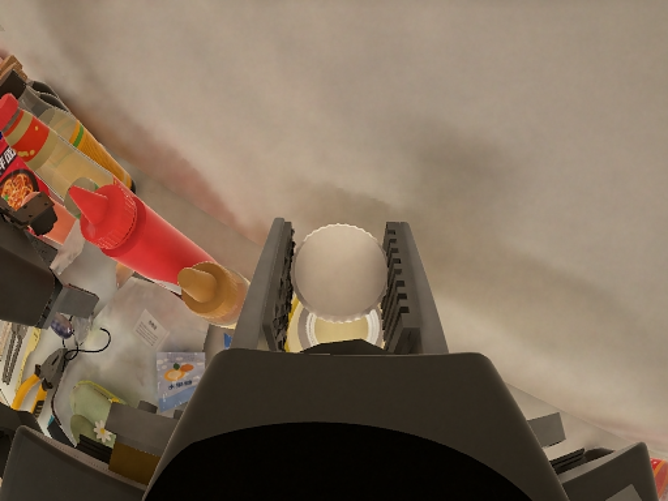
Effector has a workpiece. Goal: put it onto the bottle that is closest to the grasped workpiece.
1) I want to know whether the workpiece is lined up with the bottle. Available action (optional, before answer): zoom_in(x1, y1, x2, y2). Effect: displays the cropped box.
zoom_in(250, 140, 510, 400)
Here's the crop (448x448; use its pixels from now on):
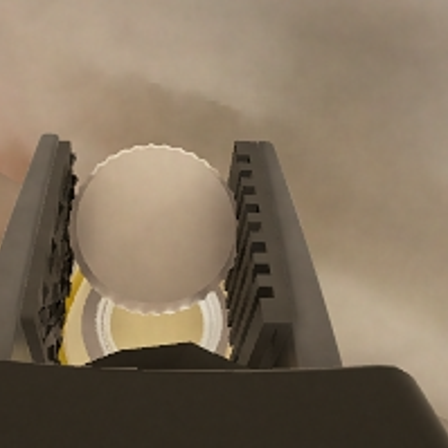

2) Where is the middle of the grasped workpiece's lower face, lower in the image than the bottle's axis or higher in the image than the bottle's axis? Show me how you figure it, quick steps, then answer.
Leading end at (152, 239), bottle at (160, 321)
Gap along the axis ≈ 4.4 mm
Pushed straight on, it lands at (151, 244)
Its miss has a component of 77.2 px up in the image
Scale that way ≈ 4.84 px/mm
Offset = 77.2 / 4.84 = 16.0 mm
=> Higher

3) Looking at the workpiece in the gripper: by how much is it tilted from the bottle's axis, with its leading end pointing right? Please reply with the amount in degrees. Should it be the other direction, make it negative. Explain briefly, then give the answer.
Leading end at (152, 239)
10 mm back along its center line: (154, 229)
If it were straight, that would be at (155, 227)
The difference has a component of 0.7 px left
At about 5.58 px/mm, that's 0.7 / 5.58 = 0.1 mm
Its back end leans asin(0.1 / 10) = 1° that way, so its leading end points right
=> 1

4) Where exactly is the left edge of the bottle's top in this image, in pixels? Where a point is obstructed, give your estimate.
(97, 320)

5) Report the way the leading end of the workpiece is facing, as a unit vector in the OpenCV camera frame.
[-0.02, 0.27, 0.96]
